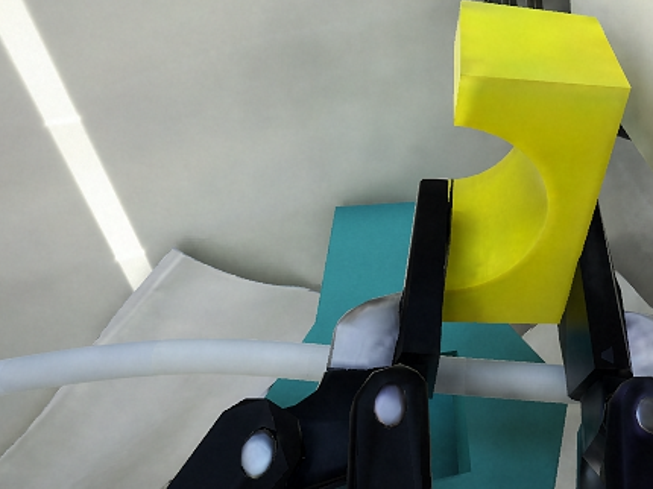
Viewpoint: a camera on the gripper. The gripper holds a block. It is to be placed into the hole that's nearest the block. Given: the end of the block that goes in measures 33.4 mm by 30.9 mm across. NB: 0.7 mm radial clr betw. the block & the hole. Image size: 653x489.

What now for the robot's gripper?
Roll the block 10.6° counterclockwise, as seen from its rear end. Shift the block 14.8 mm left and 3.1 mm towards the camera. Then push it straight in.

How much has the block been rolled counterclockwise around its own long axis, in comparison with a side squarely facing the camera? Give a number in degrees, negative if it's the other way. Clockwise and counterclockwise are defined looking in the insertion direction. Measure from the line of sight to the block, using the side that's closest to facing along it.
12.8
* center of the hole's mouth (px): (415, 414)
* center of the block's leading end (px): (496, 262)
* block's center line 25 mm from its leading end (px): (512, 183)
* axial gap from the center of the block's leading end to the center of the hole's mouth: 65.1 mm
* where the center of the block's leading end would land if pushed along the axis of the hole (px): (465, 411)
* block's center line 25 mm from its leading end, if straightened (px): (512, 184)
